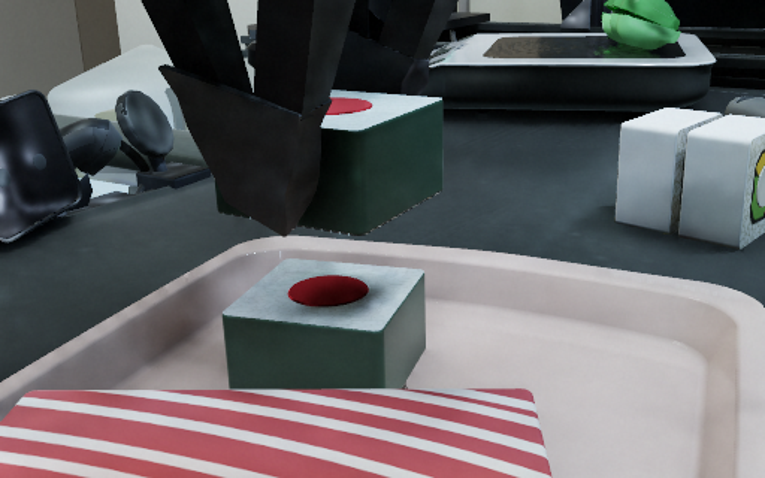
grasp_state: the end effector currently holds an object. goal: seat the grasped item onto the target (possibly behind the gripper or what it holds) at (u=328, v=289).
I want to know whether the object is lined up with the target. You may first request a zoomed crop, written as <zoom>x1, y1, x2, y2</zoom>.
<zoom>150, 60, 530, 440</zoom>
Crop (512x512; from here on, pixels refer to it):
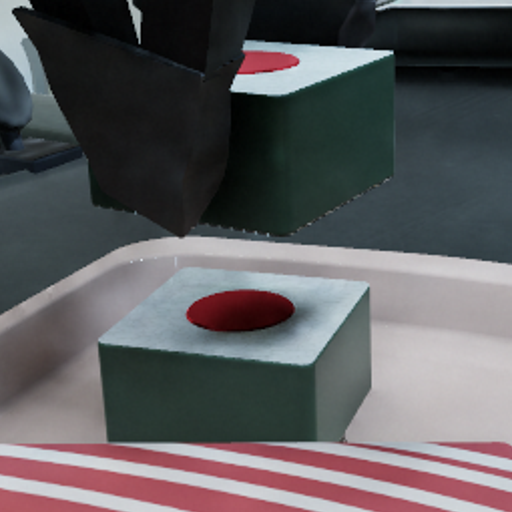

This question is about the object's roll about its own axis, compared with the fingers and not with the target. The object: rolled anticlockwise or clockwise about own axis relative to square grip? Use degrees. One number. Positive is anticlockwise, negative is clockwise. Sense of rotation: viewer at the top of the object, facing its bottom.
-7

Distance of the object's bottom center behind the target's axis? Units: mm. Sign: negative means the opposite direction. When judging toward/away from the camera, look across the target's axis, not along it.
-2

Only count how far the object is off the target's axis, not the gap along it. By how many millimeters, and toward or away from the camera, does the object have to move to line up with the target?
2 mm away from the camera.

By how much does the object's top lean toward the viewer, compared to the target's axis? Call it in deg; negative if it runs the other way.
0

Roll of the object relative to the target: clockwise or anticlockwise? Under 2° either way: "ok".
Clockwise

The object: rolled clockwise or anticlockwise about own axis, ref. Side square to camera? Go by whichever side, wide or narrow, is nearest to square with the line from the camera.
Clockwise

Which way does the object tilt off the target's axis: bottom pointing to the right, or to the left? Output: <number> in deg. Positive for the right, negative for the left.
0
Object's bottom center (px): (247, 191)
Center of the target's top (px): (240, 308)
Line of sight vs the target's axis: 68°
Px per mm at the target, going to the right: 5.9
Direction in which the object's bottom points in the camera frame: [0.03, 0.94, 0.33]
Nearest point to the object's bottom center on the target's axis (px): (233, 188)
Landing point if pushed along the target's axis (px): (253, 312)
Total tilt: 0°
